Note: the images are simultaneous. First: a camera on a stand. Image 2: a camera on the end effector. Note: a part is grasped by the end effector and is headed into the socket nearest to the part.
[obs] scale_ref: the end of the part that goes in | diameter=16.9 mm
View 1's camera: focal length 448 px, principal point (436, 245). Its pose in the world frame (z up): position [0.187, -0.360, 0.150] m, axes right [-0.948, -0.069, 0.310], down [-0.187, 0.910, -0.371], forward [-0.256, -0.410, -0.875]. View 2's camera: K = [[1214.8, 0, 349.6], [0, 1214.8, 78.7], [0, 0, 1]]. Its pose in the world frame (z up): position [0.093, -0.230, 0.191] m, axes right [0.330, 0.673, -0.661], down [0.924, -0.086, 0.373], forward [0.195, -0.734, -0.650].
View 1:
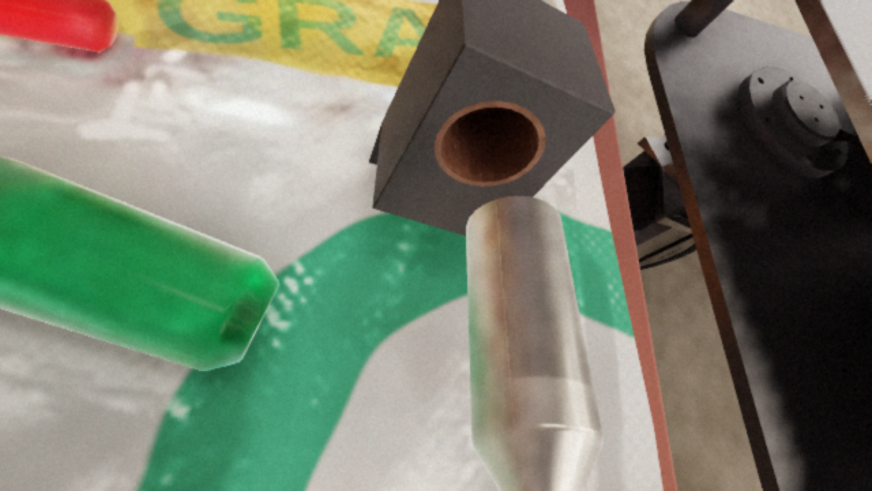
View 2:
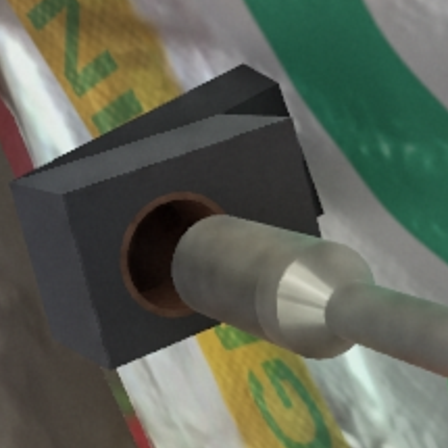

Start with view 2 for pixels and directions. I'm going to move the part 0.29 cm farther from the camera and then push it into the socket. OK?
Yes. It's already straight, so go ahead.
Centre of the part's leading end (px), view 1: (512, 226)
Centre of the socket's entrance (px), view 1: (489, 148)
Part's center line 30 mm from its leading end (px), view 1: (532, 395)
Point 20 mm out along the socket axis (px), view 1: (496, 223)
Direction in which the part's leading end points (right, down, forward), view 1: [0.01, -0.80, 0.60]
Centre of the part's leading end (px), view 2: (217, 264)
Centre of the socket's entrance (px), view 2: (180, 254)
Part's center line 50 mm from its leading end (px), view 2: (376, 320)
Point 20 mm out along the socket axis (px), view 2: (227, 268)
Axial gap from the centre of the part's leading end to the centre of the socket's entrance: 2.18 cm
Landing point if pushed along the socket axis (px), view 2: (166, 249)
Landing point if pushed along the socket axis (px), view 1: (502, 142)
